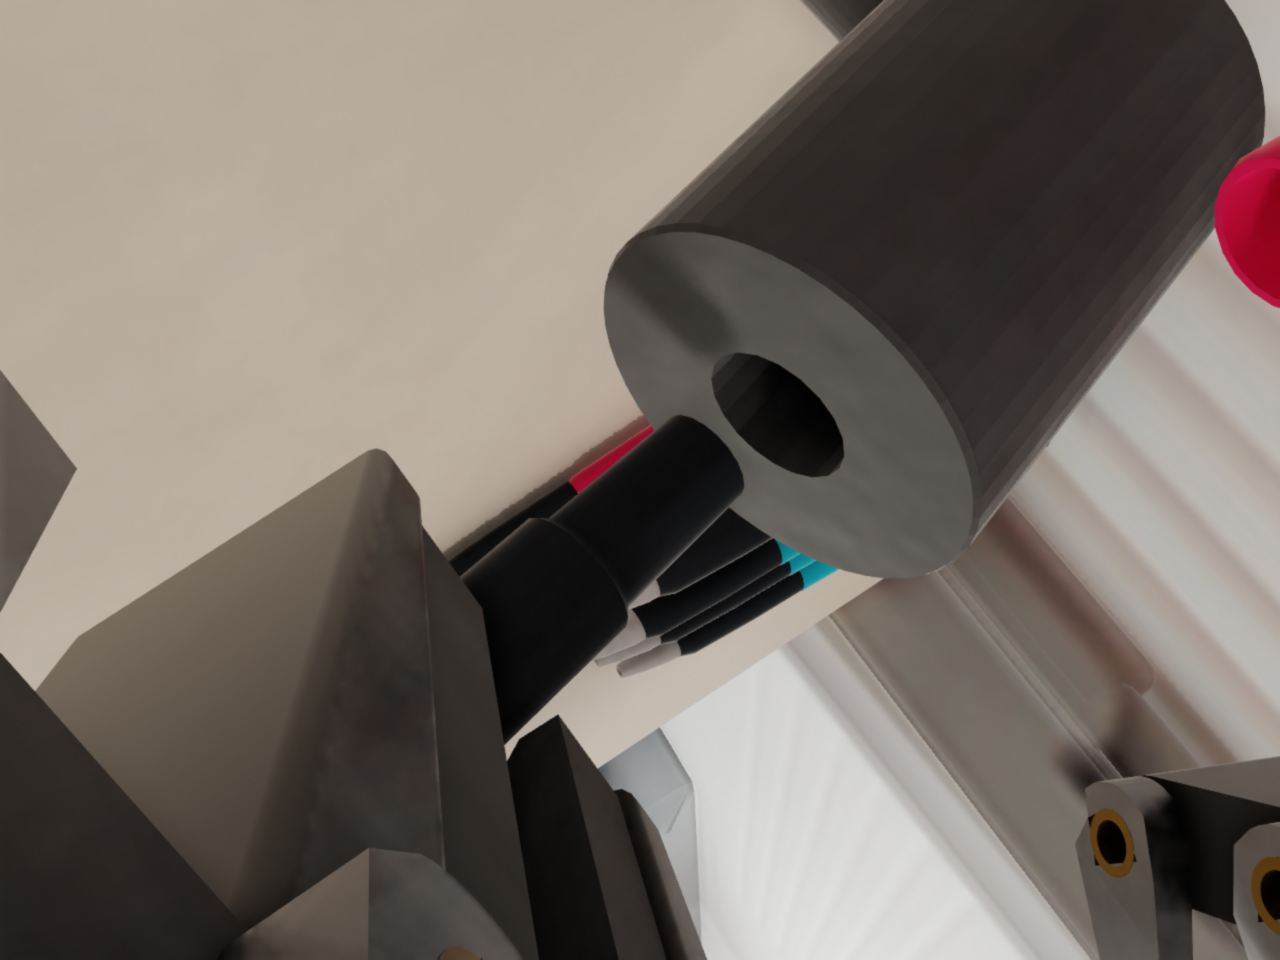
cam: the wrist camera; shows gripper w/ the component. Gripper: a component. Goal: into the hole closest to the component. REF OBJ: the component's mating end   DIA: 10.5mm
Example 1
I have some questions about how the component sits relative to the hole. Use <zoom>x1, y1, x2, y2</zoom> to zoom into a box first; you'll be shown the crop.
<zoom>360, 260, 880, 780</zoom>
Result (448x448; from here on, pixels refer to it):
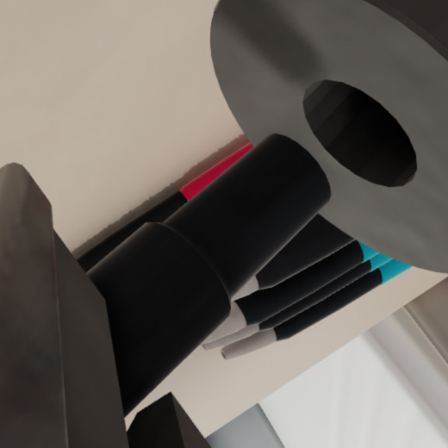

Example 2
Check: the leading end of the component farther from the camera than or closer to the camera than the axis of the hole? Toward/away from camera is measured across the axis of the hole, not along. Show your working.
Leading end at x=296, y=170, hole at x=358, y=134
Gap along the axis ≈ 8.1 mm
Pushed straight in, it lands at x=350, y=111
Its miss has a component of 11.7 px closer to the camera
Scale that way ≈ 5.67 px/mm
Offset = 11.7 / 5.67 = 2.1 mm
So: Closer

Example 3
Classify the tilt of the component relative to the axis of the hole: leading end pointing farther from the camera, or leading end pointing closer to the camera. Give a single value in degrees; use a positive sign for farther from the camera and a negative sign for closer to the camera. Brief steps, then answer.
If it were straight, the component would be seen about 63° from end-on
It's seen about 62° from end-on
Its rear end leans 63 - 62 = 1° closer to the camera, so its leading end points farther from the camera
So: 1

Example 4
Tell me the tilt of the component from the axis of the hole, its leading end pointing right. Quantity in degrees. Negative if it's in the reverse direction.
5

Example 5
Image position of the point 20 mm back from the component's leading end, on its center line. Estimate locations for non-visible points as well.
x=133, y=318

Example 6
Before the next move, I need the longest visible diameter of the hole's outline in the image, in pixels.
139 px

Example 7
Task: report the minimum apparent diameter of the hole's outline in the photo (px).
71 px

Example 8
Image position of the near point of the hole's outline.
x=384, y=107

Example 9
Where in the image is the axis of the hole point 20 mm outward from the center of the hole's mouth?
x=221, y=285

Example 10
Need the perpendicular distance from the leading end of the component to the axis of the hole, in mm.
2.8 mm
